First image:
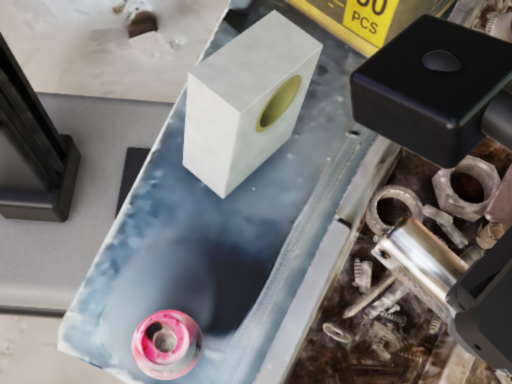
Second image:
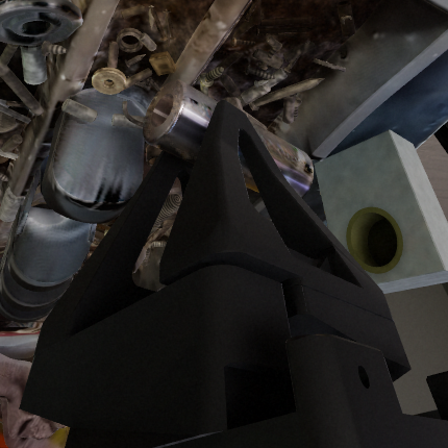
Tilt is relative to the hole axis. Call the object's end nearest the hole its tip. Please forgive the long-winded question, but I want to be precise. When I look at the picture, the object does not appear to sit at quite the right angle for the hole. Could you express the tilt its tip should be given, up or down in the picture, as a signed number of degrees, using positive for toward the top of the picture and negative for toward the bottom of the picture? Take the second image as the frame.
+3°
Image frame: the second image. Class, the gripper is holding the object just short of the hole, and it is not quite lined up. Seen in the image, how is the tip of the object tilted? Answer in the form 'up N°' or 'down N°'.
down 3°
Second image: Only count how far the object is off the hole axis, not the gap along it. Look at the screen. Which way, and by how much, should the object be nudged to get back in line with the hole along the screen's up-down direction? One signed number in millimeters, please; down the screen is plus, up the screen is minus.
+17.0 mm
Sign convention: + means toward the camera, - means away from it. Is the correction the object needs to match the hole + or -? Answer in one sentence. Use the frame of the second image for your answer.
The correction is -.
